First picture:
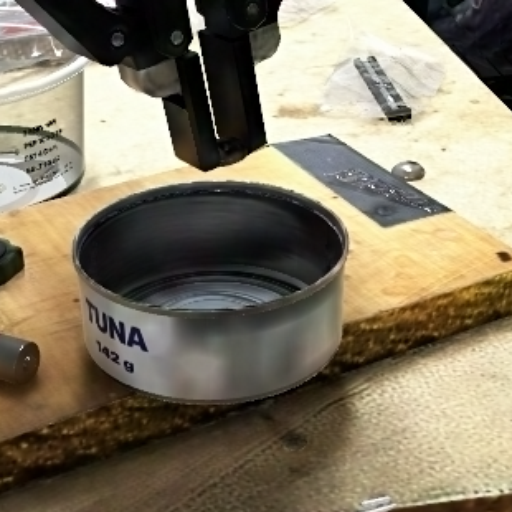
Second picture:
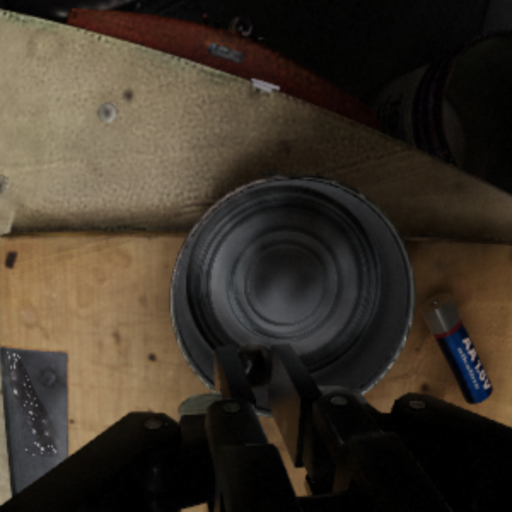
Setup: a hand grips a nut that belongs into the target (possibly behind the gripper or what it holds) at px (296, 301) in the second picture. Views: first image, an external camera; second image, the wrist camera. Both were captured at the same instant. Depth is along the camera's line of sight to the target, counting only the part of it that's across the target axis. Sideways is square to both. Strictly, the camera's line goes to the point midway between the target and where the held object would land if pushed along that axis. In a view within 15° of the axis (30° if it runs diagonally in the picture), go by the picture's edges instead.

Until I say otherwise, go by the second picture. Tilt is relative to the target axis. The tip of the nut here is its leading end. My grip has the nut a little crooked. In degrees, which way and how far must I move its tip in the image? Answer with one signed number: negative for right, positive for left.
-5°
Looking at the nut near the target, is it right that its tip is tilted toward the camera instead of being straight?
Yes
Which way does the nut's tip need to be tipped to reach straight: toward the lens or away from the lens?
Away from the lens, by 6°.
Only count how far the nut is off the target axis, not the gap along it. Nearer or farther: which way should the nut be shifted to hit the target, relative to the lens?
Nearer
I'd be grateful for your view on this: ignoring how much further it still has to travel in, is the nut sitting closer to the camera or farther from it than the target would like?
farther
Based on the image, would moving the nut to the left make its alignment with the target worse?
Yes
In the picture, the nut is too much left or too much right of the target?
Too much left
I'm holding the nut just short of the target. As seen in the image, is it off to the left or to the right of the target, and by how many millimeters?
To the left, 20.5 mm
